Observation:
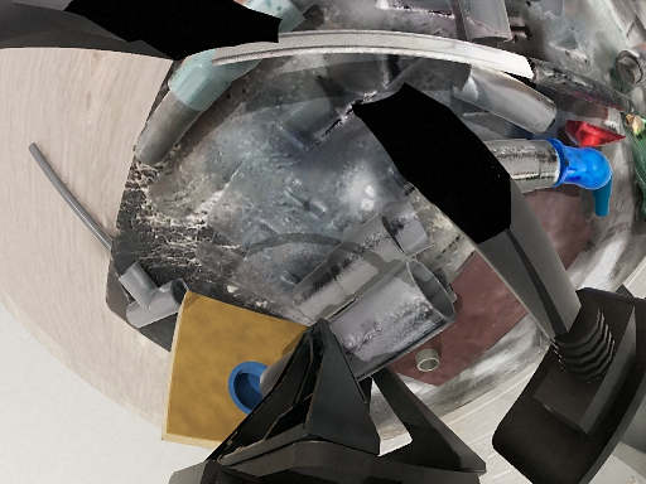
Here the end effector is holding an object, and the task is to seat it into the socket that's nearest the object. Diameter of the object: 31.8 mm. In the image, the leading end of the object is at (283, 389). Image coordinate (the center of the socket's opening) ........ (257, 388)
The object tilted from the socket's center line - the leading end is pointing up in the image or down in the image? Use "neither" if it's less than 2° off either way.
Up

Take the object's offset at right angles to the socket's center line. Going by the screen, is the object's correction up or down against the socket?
The correction is up on the screen.

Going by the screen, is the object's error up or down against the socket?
The error is down on the screen.

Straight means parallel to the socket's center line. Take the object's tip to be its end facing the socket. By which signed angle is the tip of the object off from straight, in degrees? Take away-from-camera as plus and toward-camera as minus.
-2°
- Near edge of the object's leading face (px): (265, 402)
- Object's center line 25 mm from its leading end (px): (307, 374)
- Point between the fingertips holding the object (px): (343, 344)
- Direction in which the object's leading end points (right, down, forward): [-0.62, 0.65, 0.44]
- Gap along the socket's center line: 24 mm
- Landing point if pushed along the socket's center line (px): (266, 400)
